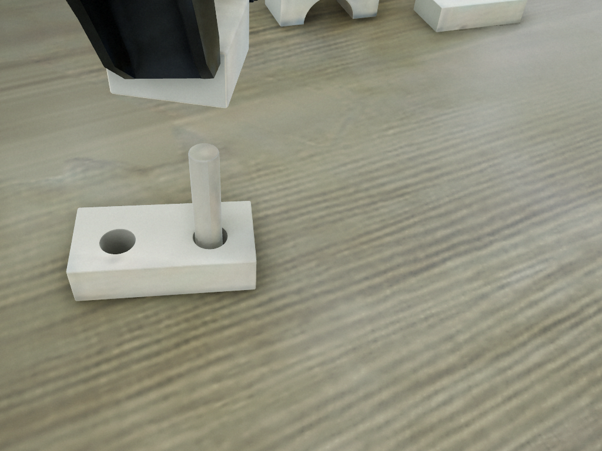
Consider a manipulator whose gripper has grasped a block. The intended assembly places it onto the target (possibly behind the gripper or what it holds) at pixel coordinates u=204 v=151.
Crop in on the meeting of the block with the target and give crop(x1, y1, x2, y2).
crop(70, 10, 260, 200)
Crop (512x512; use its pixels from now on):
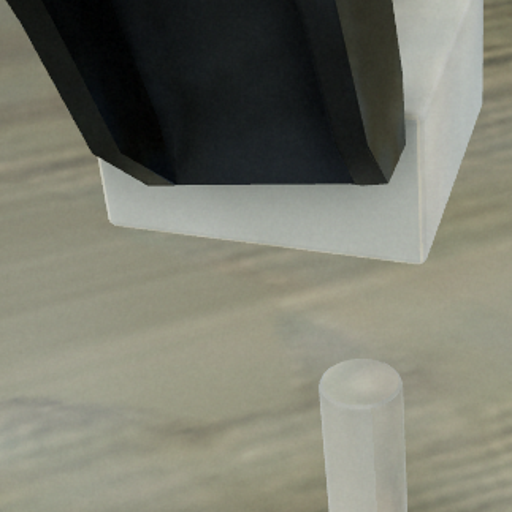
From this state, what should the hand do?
Shift the block 4.0 mm right and 2.7 mm away from the camera. Then guide it straight on.
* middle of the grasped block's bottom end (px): (307, 163)
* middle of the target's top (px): (361, 380)
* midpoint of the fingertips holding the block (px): (340, 66)
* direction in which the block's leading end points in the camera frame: [-0.07, 0.71, 0.70]
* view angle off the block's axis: 59 deg
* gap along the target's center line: 28.8 mm
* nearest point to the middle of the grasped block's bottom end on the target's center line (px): (347, 148)
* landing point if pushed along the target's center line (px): (325, 397)
